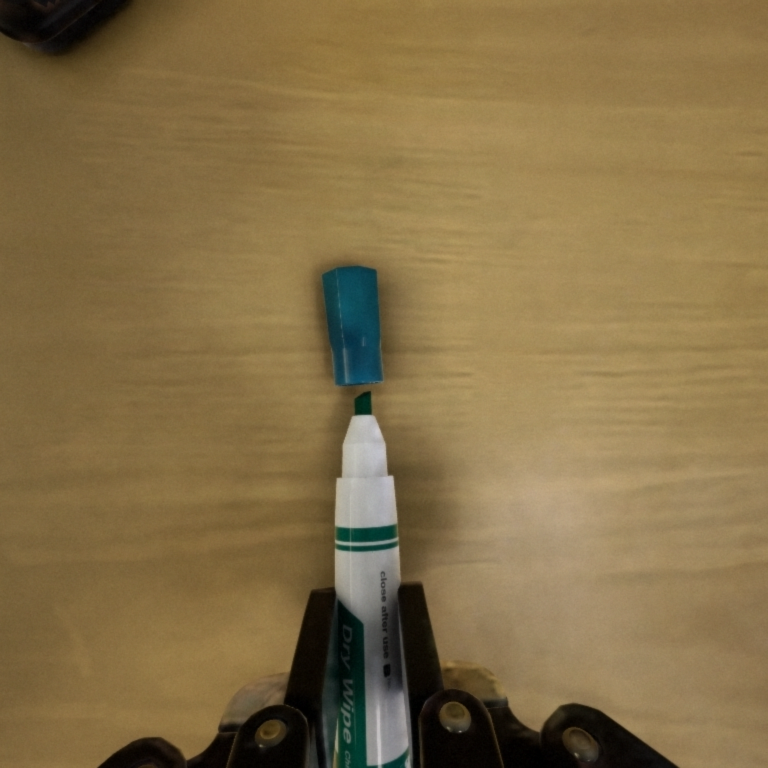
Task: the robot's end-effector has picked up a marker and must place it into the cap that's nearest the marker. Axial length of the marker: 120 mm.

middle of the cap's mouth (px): (359, 384)
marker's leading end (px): (364, 390)
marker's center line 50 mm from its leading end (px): (369, 573)
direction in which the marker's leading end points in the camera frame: [-0.04, -0.98, 0.20]
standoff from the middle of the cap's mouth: 2.2 mm
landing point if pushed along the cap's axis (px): (363, 383)
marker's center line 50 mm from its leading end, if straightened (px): (379, 564)
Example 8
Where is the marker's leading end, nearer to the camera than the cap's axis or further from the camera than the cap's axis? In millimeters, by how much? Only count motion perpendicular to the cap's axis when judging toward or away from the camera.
Hard to tell from this view: somewhere between 6.0 mm nearer and 25.0 mm further. I'd look again from closer, or from another side.
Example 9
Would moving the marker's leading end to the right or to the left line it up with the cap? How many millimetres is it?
left, 1.3 mm
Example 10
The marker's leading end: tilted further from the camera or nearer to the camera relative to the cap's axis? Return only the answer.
further
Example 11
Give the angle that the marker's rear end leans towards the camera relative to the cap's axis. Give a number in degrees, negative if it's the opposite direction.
9
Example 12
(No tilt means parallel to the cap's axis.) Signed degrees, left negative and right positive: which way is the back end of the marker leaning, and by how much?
-3°
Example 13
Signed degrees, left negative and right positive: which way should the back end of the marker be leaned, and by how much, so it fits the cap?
+3°
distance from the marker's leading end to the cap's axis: 2.3 mm
